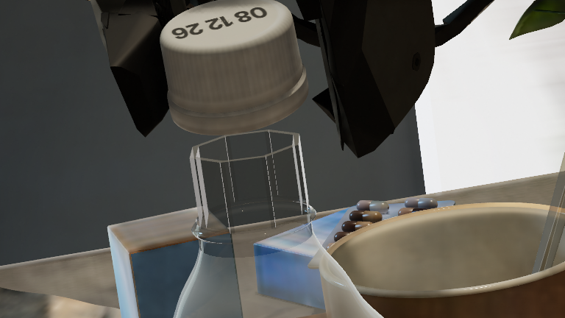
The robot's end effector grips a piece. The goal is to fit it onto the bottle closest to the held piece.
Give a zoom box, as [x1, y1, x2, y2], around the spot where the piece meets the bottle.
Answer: [150, 0, 370, 220]
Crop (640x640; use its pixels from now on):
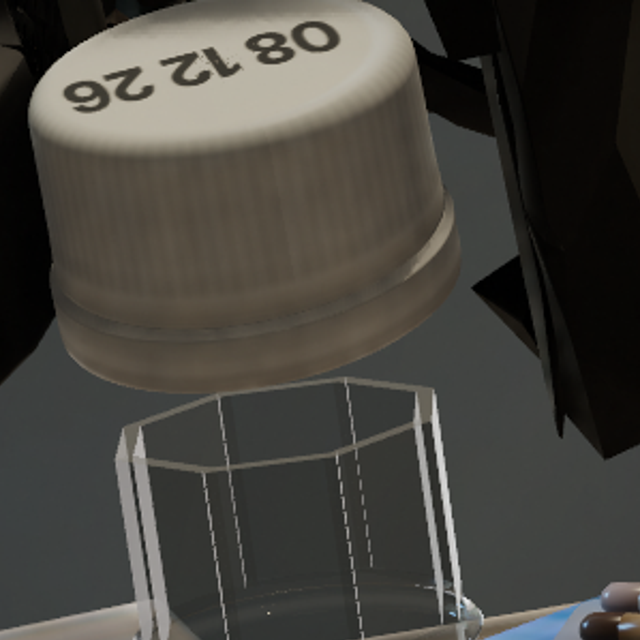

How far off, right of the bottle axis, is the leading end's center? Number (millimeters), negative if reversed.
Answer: +0.3

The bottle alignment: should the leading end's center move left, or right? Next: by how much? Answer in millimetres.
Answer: 0.3 mm left

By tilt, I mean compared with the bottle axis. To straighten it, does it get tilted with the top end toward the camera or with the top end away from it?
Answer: Top away

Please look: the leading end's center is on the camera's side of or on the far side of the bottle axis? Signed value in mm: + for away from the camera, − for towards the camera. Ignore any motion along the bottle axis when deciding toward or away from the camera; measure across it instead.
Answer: +1.6

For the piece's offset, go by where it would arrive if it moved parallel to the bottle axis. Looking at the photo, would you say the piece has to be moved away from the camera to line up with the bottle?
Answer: No

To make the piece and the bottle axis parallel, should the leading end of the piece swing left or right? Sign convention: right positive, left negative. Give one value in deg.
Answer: -2

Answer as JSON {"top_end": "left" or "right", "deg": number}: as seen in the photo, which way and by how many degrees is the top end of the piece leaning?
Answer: {"top_end": "left", "deg": 2}
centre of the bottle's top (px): [275, 423]
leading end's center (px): [262, 306]
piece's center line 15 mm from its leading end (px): [229, 133]
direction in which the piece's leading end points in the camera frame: [0.16, 0.89, 0.44]
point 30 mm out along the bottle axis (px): [222, 52]
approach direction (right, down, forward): [0.13, 0.96, 0.25]
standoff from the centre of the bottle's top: 9.1 mm
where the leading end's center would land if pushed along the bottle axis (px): [278, 418]
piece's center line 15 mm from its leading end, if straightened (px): [236, 121]
